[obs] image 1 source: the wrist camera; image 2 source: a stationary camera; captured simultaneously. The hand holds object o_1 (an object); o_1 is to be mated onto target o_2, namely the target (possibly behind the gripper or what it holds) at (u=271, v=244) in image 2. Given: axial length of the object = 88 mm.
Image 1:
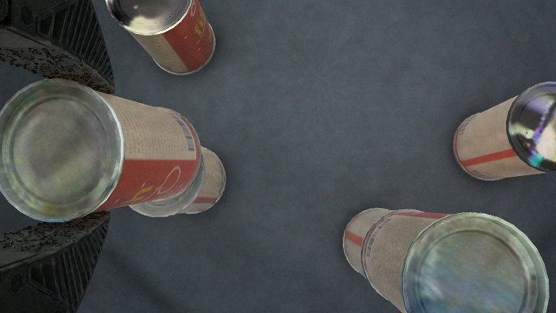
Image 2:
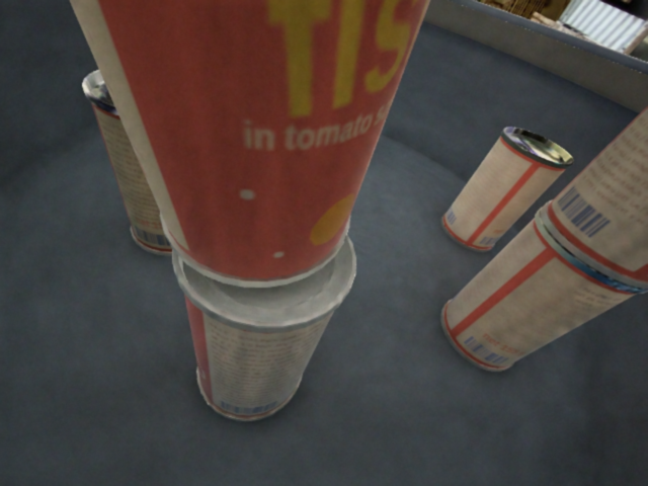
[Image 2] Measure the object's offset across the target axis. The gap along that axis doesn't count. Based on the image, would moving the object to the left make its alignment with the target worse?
Yes
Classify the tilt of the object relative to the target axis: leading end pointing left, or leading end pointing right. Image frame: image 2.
right
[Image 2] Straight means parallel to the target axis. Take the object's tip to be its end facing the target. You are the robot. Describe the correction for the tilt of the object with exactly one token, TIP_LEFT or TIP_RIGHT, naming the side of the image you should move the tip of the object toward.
TIP_LEFT
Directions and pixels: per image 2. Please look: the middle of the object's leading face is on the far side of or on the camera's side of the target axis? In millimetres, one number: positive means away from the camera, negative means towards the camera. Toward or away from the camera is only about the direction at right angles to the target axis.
+7.6
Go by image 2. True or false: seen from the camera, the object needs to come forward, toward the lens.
True
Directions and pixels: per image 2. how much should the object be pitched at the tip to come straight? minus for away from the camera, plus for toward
+8°
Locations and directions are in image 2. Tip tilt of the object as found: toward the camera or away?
As found, the tip is tilted 8° away from the camera.
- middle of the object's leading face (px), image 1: (156, 154)
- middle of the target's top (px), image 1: (159, 170)
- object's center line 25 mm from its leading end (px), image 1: (135, 153)
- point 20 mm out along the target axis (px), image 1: (148, 168)
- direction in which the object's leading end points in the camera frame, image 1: [0.15, 0.01, 0.99]
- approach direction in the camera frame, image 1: [0.02, 0.10, 0.99]
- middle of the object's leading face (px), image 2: (261, 207)
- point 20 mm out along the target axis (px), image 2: (280, 187)
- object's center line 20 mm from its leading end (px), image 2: (261, 149)
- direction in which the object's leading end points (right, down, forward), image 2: [-0.17, 0.57, 0.80]
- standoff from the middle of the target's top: 6.6 mm
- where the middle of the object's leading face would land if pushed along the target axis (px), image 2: (259, 223)
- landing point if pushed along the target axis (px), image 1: (159, 155)
